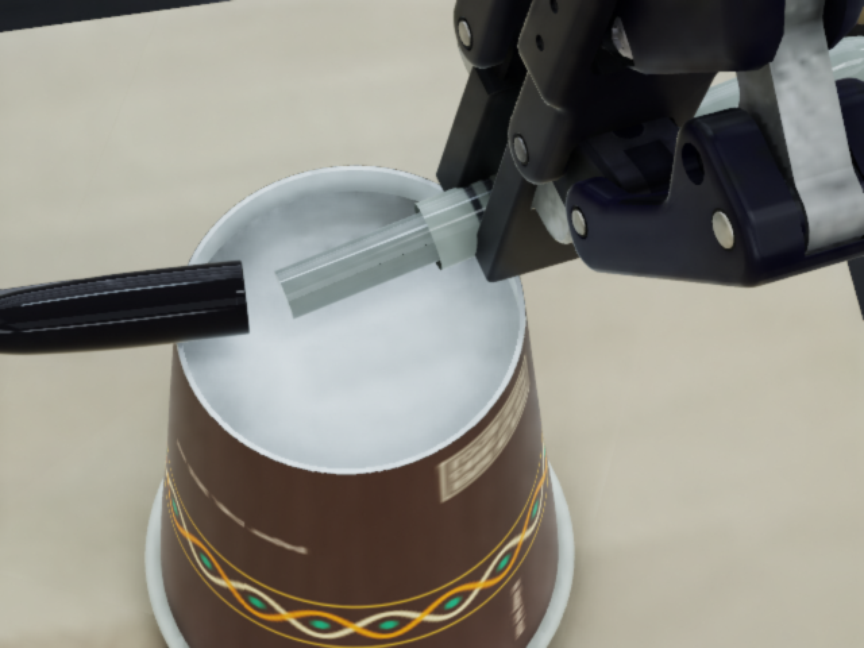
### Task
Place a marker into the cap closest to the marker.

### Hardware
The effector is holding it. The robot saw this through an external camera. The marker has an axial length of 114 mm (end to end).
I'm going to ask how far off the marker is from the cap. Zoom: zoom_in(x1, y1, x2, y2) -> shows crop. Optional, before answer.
zoom_in(180, 120, 480, 420)
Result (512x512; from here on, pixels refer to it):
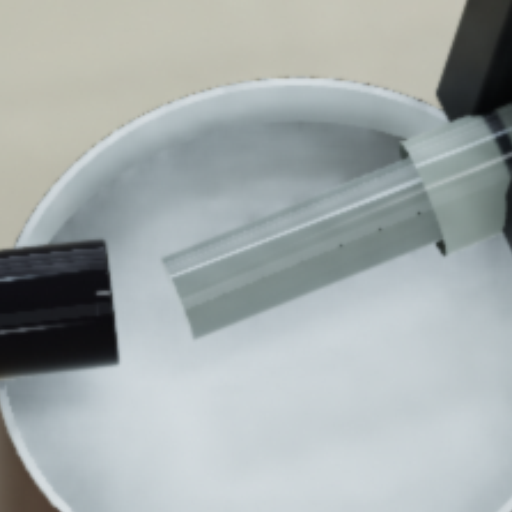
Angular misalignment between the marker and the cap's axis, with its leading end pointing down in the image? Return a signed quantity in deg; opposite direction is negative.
+15
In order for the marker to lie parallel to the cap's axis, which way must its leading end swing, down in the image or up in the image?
Up
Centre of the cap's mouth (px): (113, 301)
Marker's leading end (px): (177, 299)
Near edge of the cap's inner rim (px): (113, 301)
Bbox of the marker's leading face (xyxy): [160, 258, 194, 340]
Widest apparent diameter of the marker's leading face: 89 px
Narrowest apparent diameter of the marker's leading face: 4 px
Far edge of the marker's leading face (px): (175, 300)
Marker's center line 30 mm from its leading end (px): (451, 187)
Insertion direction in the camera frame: [-0.99, 0.12, -0.08]
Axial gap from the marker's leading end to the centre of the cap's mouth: 6.5 mm
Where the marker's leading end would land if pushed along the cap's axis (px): (113, 307)
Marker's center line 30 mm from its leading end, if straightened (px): (472, 265)
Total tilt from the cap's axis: 16°
